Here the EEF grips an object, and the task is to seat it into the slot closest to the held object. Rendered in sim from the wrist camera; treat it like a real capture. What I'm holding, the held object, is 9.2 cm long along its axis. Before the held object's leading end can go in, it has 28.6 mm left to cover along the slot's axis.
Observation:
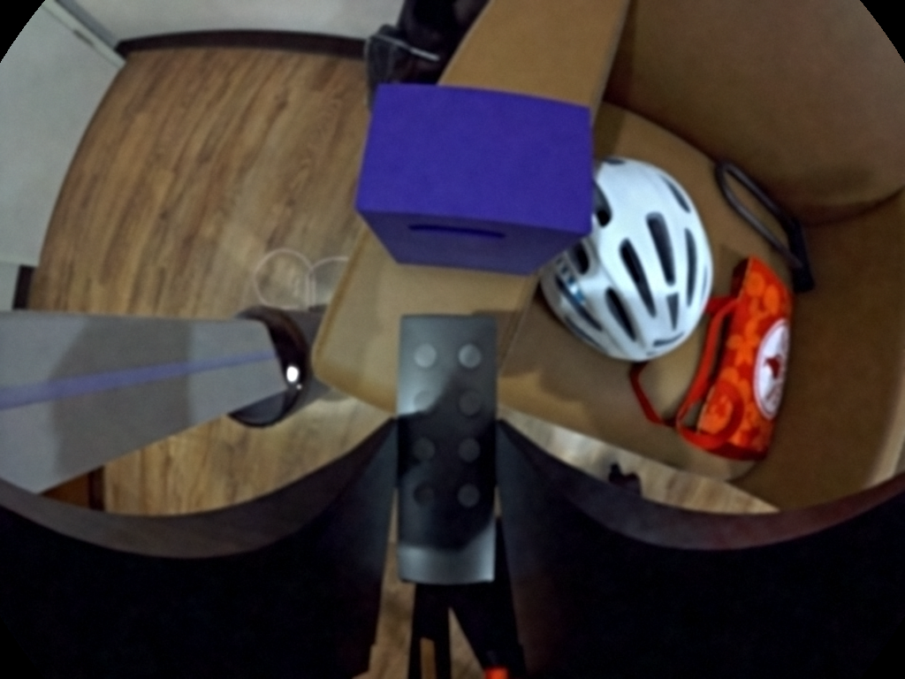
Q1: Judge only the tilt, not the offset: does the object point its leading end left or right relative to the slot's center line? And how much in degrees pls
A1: 4° left
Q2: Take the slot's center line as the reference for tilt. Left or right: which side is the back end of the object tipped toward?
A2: Right
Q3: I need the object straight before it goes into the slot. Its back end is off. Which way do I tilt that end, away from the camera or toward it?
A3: Away from the camera.
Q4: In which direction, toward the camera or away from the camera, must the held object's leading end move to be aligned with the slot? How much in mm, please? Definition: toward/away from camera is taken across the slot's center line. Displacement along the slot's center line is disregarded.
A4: 4.2 mm toward
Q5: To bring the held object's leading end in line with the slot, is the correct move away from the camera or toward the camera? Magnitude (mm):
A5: 4.2 mm toward
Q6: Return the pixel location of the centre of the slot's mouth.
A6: [456, 231]
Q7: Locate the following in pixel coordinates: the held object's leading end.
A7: [448, 316]
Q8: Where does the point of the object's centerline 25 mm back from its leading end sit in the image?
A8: [447, 391]
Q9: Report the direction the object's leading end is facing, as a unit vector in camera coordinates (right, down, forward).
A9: [0.01, -0.98, 0.18]
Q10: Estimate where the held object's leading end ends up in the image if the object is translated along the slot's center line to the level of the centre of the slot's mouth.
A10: [456, 234]
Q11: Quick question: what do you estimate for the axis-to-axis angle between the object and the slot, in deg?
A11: 13
